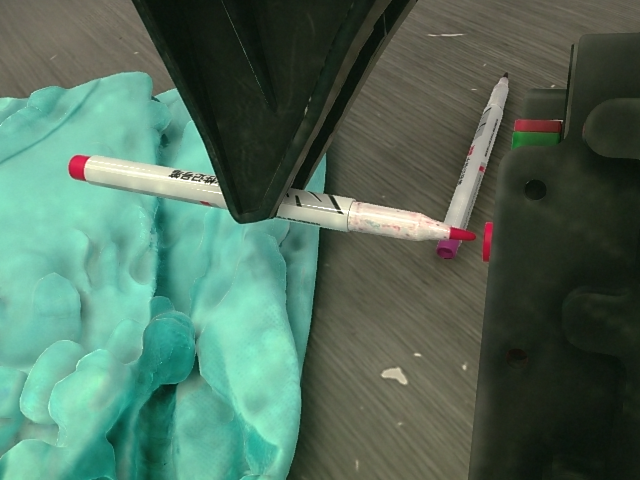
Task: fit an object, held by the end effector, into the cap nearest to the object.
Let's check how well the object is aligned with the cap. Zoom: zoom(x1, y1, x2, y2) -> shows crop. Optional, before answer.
zoom(370, 160, 520, 310)
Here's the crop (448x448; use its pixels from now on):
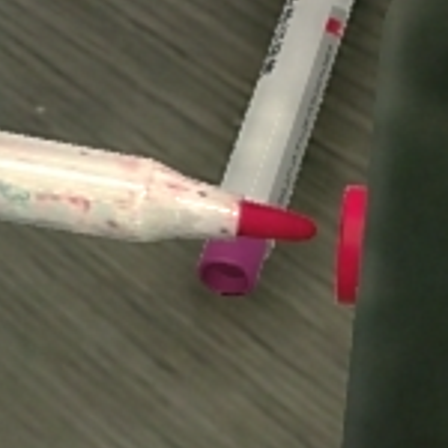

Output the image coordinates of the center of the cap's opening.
(341, 245)

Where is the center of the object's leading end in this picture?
(316, 231)

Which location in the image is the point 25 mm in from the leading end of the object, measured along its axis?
(55, 185)

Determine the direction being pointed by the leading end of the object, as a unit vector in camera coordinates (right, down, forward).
[0.94, 0.18, -0.29]

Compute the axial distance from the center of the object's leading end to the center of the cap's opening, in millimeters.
2.6 mm

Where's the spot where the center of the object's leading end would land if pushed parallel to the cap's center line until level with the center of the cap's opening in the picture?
(344, 233)

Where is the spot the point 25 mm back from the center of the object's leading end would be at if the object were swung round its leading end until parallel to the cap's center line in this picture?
(53, 209)

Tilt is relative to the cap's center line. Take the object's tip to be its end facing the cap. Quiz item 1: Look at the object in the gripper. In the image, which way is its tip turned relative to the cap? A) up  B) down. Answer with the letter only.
B

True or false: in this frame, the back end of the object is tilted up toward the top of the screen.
True

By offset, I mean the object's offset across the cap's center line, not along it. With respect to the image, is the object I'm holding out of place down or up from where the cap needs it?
up

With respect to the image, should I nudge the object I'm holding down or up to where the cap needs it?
down

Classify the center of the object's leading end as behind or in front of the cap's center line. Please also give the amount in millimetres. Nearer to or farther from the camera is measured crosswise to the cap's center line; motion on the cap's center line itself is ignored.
Can't tell exactly from this view: probably between 1.0 mm behind and 26.0 mm behind. A closer look or another angle would help.

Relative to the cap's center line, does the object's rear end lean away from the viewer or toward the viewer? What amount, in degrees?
toward, 2 deg

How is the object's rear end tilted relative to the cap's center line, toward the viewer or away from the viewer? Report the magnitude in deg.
toward, 2 deg
